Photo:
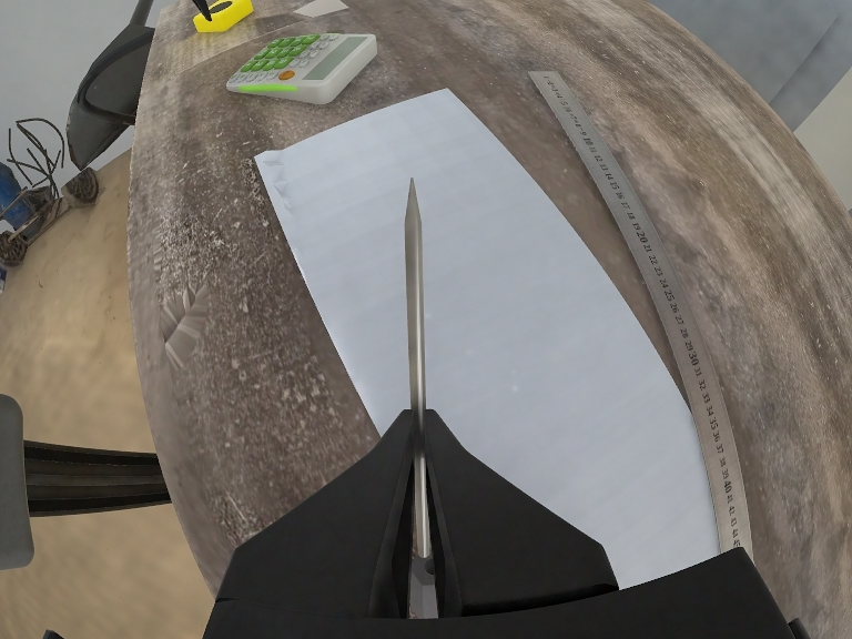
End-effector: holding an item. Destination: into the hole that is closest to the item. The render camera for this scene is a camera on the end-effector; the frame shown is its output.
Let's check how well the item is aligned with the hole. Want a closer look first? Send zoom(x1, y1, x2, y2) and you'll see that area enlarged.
zoom(360, 470, 480, 590)
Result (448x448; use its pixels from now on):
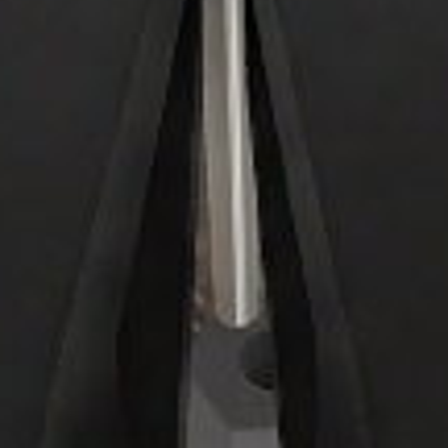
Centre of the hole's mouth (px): (283, 359)
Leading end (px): (237, 315)
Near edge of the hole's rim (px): (284, 392)
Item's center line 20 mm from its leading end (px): (232, 189)
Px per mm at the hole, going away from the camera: 6.7
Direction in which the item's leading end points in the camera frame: [0.02, 0.97, 0.26]
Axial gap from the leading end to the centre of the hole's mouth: 12 mm
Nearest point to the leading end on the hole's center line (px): (284, 294)
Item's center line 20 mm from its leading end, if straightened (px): (234, 189)
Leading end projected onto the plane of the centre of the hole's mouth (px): (238, 379)
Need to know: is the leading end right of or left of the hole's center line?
Left
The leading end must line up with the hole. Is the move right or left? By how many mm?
5 mm right
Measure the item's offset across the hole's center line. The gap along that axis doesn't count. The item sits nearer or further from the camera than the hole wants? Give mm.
Nearer, 3 mm.
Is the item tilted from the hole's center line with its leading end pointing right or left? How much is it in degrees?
1 degree right
